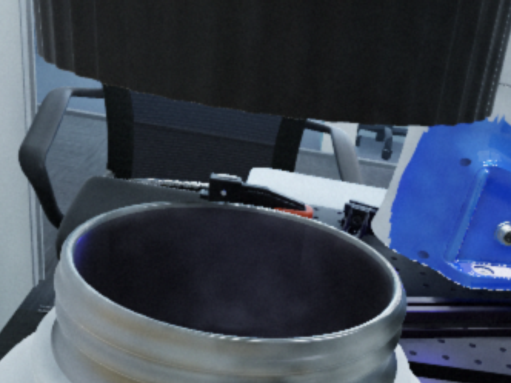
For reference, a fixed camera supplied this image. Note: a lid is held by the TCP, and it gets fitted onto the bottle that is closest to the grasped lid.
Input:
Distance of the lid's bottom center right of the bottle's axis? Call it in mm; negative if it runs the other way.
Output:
2.5
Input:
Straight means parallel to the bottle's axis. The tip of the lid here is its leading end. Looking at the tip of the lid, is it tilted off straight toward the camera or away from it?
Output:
Toward
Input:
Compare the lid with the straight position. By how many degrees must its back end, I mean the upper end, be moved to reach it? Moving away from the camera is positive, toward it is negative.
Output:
-3°
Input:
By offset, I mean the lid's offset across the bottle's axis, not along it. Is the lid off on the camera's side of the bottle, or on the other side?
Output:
the other side
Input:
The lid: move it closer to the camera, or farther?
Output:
Closer
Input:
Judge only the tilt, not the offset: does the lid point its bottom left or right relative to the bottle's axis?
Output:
right
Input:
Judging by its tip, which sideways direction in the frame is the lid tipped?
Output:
Right
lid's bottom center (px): (276,77)
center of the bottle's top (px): (241,259)
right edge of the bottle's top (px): (405,280)
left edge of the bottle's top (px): (63,235)
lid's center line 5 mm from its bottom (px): (279,43)
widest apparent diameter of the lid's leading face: 458 px
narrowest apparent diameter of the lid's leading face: 62 px
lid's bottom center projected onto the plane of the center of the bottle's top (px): (257,253)
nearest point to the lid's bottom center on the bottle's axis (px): (260,78)
